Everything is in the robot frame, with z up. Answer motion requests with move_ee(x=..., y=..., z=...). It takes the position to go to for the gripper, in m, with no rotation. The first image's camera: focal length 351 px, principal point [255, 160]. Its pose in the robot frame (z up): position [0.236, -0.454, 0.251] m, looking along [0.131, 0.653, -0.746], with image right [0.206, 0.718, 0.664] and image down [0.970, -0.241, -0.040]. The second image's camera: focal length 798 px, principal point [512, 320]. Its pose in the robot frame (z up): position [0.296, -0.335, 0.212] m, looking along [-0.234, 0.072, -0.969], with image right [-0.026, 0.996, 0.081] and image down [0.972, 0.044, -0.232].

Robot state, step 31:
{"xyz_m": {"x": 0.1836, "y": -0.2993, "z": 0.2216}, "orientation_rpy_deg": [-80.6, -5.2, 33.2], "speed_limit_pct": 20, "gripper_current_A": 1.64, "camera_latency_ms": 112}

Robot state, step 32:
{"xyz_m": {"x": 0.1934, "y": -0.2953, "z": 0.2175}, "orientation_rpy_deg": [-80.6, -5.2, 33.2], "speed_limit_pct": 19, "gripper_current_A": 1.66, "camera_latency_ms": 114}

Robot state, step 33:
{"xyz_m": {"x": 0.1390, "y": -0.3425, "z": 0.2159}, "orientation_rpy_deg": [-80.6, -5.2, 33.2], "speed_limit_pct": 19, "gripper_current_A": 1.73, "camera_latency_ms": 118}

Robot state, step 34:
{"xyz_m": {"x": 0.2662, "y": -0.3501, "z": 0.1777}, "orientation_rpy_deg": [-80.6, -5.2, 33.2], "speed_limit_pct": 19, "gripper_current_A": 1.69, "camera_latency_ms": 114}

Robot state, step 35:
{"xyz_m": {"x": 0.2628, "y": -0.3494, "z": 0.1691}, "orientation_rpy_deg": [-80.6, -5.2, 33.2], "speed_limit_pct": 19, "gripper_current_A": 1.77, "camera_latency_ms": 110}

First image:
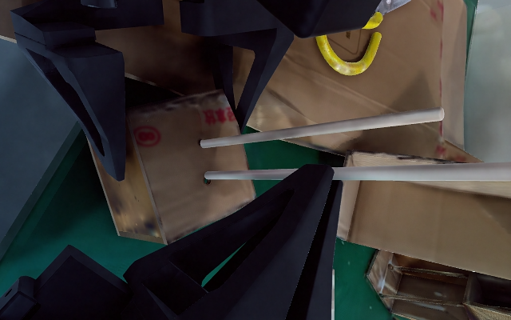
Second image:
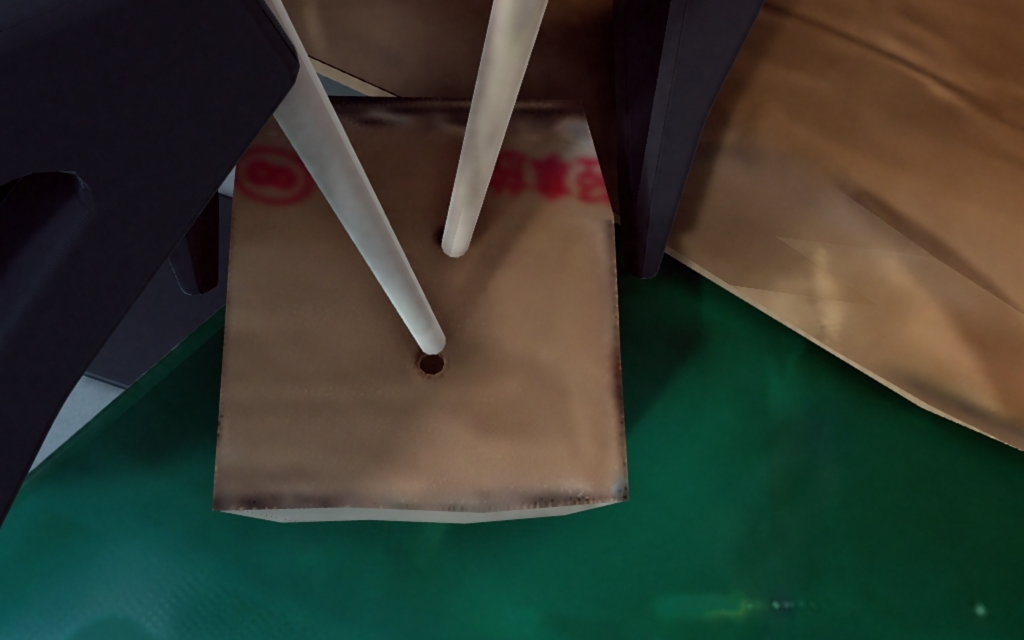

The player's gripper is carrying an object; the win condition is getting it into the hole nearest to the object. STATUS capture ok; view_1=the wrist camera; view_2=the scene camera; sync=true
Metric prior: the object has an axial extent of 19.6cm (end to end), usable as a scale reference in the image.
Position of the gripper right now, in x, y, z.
{"x": 0.2628, "y": -0.3494, "z": 0.1691}
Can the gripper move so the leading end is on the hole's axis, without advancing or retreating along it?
move_ee(x=0.2662, y=-0.3495, z=0.1691)
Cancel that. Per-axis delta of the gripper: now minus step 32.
{"x": 0.0694, "y": -0.0541, "z": -0.0484}
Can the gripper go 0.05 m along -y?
move_ee(x=0.2628, y=-0.3994, z=0.1691)
